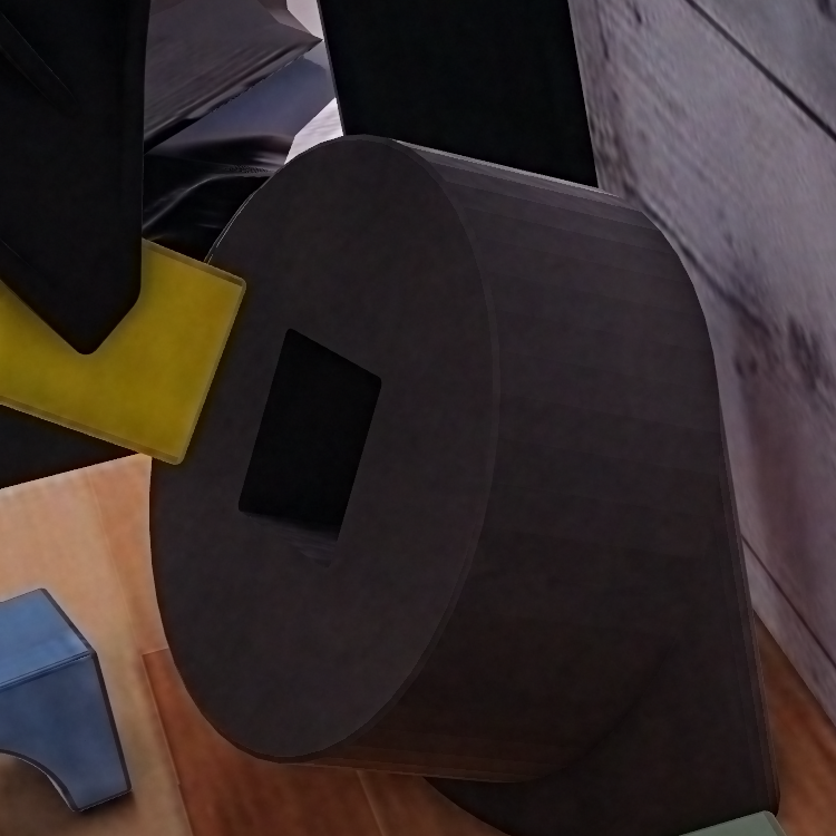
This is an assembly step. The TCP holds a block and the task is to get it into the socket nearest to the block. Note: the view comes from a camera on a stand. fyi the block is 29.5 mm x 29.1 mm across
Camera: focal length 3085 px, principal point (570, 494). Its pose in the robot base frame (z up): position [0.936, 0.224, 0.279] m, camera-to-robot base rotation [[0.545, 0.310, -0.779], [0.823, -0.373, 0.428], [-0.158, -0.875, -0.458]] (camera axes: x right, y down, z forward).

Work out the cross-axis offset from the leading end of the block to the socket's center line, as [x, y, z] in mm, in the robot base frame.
[5.6, -4.5, -7.6]

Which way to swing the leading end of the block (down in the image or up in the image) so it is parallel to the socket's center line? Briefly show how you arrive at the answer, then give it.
Leading end at (169, 357)
20 mm back along its center line: (59, 316)
If it were straight, that would be at (52, 336)
The difference has a component of 21.1 px up in the image
At about 6.77 px/mm, that's 21.1 / 6.77 = 3.1 mm
Its rear end leans asin(3.1 / 20) = 9° that way, so its leading end points down in the image
=> up

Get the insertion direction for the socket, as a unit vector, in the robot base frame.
[0.00, 0.86, -0.51]

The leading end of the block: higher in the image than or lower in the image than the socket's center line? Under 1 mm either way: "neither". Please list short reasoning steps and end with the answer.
Leading end at (169, 357), socket at (307, 446)
Gap along the axis ≈ 24.7 mm
Pushed straight in, it lands at (305, 382)
Its miss has a component of 62.9 px up in the image
Scale that way ≈ 6.41 px/mm
Offset = 62.9 / 6.41 = 9.8 mm
=> higher

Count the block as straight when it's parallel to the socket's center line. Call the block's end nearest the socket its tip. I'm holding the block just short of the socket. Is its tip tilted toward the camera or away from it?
Away from the camera.

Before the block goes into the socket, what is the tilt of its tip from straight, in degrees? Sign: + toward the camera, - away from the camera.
-3°

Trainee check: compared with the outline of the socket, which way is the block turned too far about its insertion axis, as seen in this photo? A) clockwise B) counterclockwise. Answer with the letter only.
B

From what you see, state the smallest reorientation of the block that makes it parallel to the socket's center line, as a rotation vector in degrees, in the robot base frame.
[9, 0, -1]

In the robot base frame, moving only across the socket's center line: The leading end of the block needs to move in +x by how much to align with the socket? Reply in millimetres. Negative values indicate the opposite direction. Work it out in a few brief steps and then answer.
Move down in the image ≈ 9.8 mm, along [0.20, -0.50, -0.84]
Move away from the camera ≈ -3.7 mm, along [-0.98, -0.10, -0.18]
x: 9.8 × 0.2 + -3.7 × -0.98 = 5.6 mm
=> +5.6

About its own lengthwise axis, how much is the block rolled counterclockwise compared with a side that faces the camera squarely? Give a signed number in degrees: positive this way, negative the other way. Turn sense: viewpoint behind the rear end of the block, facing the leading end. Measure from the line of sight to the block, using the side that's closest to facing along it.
+1

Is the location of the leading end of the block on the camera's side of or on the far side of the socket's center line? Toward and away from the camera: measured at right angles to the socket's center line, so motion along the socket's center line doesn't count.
far side
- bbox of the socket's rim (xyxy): [236, 326, 383, 570]
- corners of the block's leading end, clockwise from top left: (155, 252), (252, 281), (183, 468), (90, 430)
